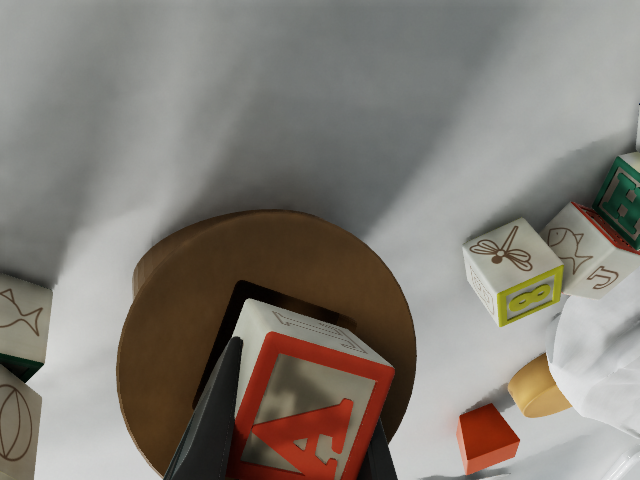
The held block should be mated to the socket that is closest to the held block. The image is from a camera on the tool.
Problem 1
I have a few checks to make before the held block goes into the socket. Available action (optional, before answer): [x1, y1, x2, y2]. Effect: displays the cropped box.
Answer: [190, 200, 470, 480]
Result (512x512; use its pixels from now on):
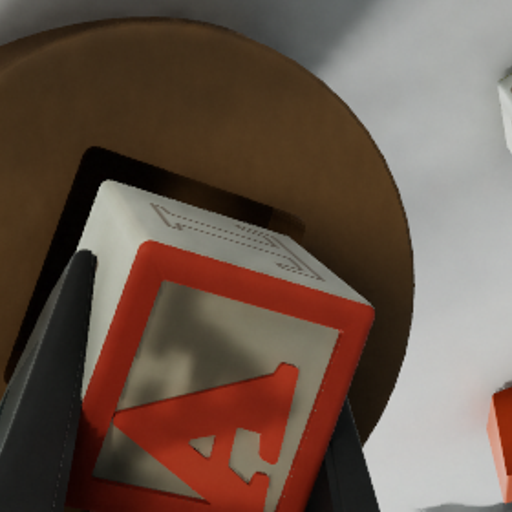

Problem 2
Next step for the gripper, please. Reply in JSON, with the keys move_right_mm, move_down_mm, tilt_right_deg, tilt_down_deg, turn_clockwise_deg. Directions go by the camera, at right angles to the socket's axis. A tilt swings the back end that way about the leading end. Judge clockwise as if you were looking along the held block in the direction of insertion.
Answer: {"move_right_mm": 0.2, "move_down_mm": 0.0, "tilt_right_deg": -3, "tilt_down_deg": -6, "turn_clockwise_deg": 0}

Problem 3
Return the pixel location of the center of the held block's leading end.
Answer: (164, 306)

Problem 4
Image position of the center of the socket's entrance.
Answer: (160, 298)

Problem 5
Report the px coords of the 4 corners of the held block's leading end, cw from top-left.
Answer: (101, 175), (292, 234), (222, 427), (25, 383)

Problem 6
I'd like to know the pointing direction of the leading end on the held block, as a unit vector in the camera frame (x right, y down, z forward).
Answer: [-0.29, -0.10, 0.95]

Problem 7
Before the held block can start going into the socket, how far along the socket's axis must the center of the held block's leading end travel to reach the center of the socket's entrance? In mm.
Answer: 5 mm

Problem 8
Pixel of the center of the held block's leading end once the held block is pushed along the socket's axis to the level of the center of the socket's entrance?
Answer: (159, 298)
